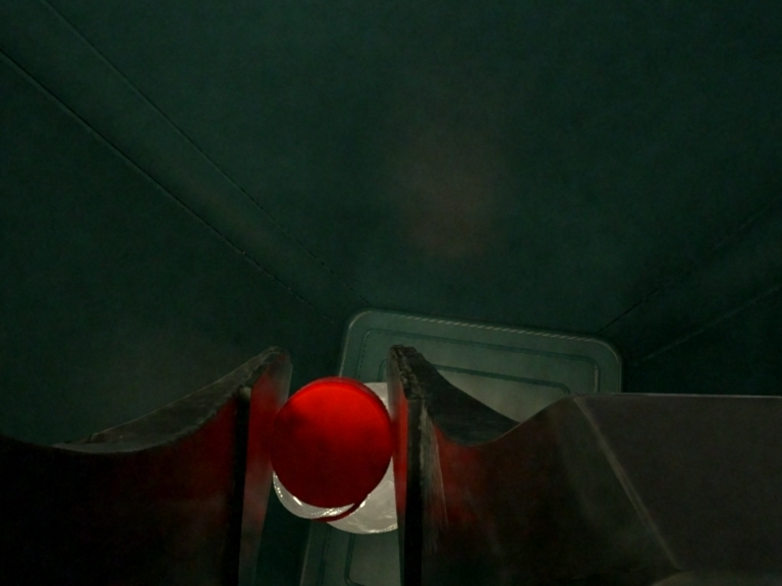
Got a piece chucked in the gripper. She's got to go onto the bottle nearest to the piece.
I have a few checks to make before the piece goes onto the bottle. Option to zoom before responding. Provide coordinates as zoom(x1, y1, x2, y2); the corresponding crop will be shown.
zoom(190, 290, 440, 540)
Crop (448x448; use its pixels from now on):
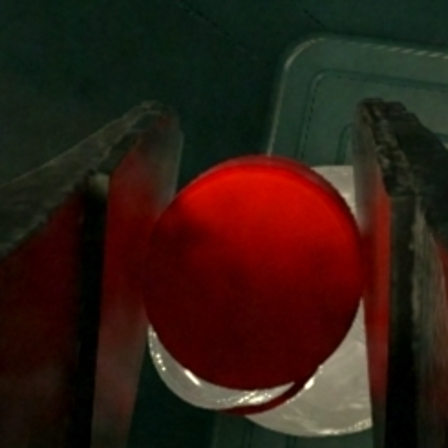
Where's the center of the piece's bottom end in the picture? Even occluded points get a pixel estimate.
(260, 258)
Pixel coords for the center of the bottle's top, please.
(216, 328)
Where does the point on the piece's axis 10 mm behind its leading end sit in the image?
(254, 273)
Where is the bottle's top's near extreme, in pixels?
(287, 314)
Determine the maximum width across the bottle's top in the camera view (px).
158 px
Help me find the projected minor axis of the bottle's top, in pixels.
139 px
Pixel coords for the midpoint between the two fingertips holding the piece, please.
(264, 81)
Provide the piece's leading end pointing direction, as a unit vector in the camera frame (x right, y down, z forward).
[-0.02, 0.09, 1.00]
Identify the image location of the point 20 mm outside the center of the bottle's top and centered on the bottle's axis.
(164, 344)
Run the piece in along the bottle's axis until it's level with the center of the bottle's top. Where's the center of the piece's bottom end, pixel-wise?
(284, 256)
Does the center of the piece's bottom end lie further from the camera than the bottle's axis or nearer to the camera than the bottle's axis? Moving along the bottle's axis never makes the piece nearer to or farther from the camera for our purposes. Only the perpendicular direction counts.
Nearer
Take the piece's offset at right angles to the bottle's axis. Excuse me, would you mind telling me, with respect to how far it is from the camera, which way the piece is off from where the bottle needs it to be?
Too near the camera
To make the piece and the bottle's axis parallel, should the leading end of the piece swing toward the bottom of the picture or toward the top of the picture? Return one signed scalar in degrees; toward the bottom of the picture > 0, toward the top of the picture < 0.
12.0
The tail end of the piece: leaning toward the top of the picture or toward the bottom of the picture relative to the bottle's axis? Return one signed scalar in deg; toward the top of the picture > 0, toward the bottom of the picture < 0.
-12.0
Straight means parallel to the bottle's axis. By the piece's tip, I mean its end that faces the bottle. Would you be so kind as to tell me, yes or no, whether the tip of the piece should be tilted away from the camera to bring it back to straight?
No
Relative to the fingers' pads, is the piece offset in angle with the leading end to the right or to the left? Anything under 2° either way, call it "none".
none
